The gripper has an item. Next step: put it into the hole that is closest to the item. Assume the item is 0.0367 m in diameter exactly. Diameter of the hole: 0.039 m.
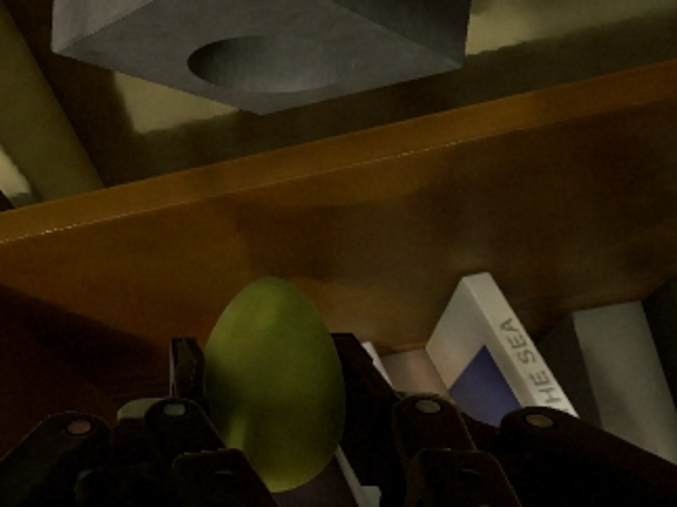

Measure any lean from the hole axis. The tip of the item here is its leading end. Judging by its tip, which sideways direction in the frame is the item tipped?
Left

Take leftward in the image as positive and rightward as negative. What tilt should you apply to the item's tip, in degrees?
-4°

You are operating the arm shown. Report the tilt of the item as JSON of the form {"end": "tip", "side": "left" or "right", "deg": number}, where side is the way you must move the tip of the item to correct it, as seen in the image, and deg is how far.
{"end": "tip", "side": "right", "deg": 4}

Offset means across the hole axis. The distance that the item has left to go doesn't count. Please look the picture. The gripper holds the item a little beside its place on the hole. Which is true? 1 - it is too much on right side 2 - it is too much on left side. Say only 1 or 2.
1

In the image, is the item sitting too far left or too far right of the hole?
Right

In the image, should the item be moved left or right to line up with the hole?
Left

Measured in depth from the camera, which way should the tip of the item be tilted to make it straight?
Toward the camera

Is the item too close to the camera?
No.

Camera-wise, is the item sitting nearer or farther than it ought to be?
farther
